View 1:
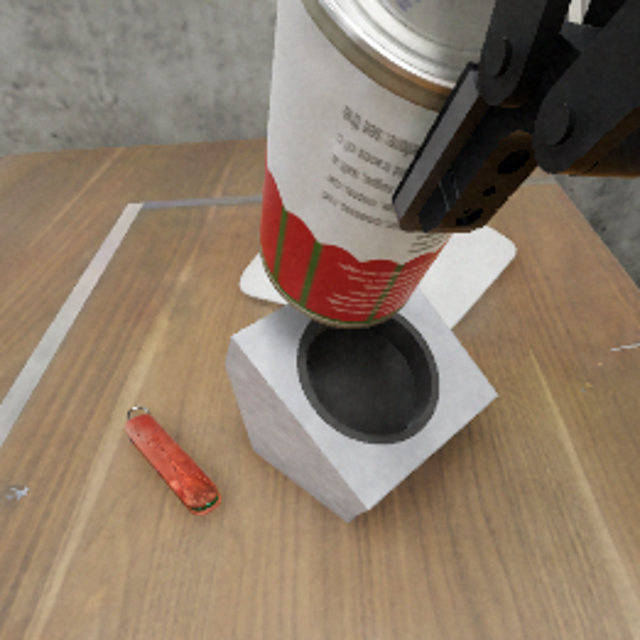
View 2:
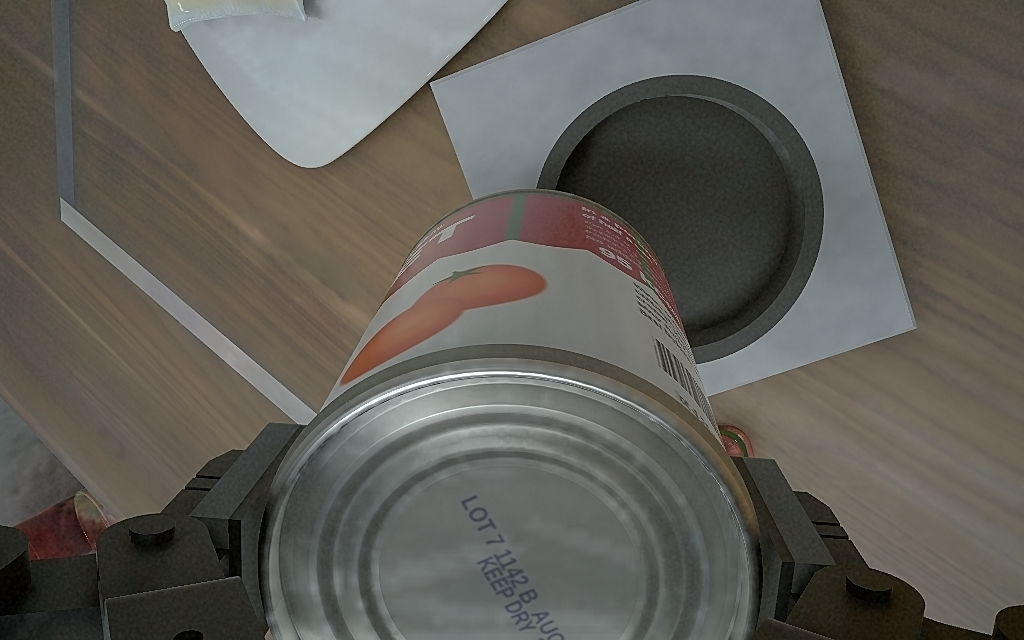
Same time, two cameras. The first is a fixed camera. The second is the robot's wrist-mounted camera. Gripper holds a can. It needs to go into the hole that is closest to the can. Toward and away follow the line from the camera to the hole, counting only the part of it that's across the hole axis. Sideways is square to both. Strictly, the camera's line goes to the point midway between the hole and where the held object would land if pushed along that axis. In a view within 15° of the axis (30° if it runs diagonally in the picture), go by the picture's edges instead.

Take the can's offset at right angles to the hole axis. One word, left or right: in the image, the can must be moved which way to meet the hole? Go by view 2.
right
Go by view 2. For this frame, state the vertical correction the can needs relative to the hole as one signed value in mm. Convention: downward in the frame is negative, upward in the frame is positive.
+20 mm
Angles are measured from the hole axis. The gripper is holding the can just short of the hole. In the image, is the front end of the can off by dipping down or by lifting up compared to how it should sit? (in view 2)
up
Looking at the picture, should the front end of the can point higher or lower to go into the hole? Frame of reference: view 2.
lower
